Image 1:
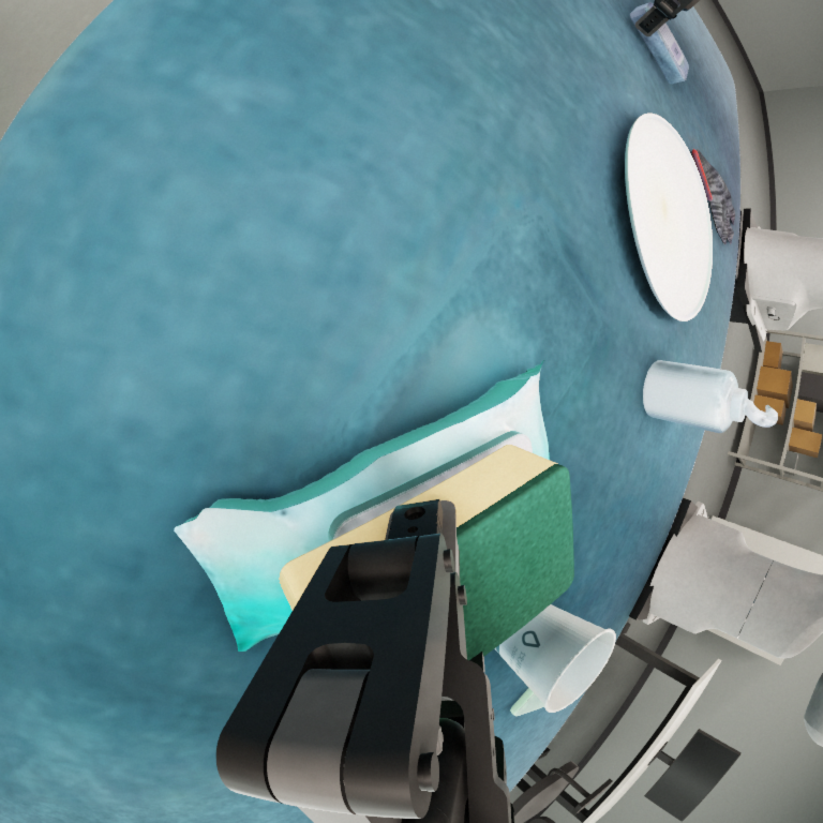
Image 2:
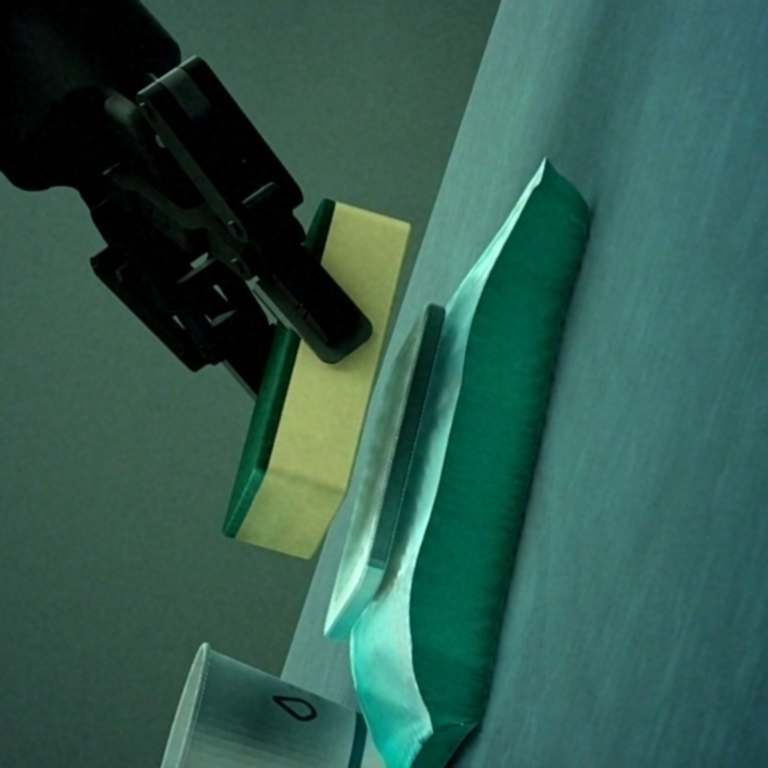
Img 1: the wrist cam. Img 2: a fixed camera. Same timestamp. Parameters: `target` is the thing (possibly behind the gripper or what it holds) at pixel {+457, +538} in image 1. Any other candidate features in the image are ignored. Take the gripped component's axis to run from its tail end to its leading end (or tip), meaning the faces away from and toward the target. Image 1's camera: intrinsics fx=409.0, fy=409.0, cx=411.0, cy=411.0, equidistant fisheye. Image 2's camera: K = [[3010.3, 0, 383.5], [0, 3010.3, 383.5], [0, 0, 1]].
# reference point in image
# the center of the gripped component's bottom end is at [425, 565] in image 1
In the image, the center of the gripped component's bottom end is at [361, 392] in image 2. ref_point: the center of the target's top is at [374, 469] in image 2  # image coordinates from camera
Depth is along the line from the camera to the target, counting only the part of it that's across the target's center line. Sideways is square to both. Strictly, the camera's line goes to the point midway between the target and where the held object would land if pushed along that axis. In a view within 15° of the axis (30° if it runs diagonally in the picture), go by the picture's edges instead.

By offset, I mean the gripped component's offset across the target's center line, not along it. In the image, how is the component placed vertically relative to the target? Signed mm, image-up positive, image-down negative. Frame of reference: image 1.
-17 mm
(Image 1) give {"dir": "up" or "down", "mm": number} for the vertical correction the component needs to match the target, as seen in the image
{"dir": "up", "mm": 17}
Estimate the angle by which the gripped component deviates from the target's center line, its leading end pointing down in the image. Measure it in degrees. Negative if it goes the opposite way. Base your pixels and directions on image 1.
0
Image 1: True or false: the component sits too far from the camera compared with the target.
False
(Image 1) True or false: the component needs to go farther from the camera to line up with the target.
True
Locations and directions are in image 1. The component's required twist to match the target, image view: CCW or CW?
CW
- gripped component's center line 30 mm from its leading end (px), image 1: [471, 604]
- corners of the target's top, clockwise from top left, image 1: [327, 530], [532, 425], [542, 539], [377, 645]
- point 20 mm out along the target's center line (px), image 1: [486, 558]
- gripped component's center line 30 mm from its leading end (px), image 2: [276, 367]
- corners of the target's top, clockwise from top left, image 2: [430, 293], [361, 581], [319, 642], [386, 369]
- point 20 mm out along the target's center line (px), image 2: [317, 453]
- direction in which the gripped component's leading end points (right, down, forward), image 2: [0.95, 0.28, 0.11]
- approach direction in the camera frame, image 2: [0.95, 0.28, 0.11]
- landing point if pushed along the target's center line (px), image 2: [393, 401]
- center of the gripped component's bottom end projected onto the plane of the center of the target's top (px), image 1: [411, 552]
